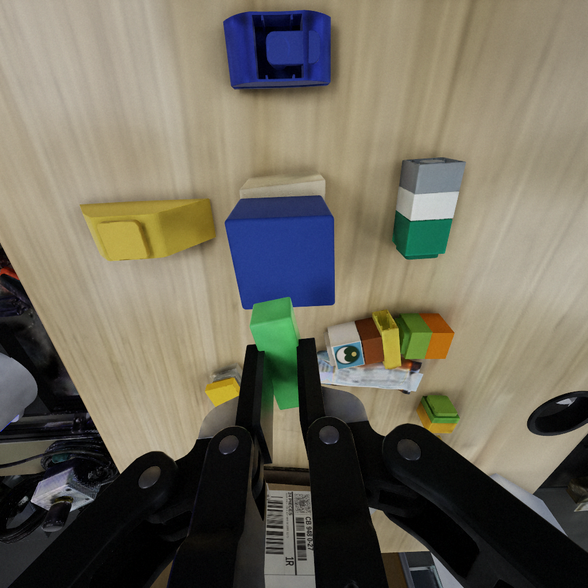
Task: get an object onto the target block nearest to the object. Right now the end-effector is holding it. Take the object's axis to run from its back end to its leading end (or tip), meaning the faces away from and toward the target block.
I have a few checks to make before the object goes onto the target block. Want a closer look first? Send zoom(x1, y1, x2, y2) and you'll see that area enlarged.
zoom(150, 160, 400, 410)
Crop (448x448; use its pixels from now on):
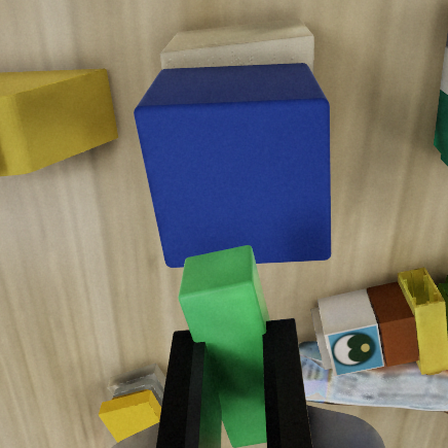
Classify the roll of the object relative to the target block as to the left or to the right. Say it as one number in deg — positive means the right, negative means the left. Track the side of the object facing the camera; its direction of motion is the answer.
-7
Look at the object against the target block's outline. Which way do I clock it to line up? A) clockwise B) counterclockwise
A
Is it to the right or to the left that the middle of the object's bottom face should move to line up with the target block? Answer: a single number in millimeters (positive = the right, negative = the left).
0.7
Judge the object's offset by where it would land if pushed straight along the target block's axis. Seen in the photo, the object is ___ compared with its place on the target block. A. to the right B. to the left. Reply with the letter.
B
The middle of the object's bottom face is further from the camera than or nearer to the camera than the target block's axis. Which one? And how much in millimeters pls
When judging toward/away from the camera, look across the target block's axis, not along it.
Further, 21.6 mm
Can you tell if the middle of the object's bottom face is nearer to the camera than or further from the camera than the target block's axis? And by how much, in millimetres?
Further, 21.6 mm
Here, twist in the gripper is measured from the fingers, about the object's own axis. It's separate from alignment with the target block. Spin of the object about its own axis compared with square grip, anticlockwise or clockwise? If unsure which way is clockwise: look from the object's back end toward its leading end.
Anticlockwise
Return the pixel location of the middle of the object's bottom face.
x=241, y=331
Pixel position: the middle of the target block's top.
x=240, y=193
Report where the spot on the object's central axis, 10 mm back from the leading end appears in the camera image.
x=241, y=359
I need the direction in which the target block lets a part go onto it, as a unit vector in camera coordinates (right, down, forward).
[-0.04, -0.51, 0.86]
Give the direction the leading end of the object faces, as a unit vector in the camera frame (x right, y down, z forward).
[-0.04, -0.51, 0.86]
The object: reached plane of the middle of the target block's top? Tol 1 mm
No
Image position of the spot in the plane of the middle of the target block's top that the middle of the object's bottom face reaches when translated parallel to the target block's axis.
x=239, y=256
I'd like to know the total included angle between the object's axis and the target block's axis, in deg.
0°
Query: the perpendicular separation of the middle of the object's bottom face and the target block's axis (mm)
21.6 mm
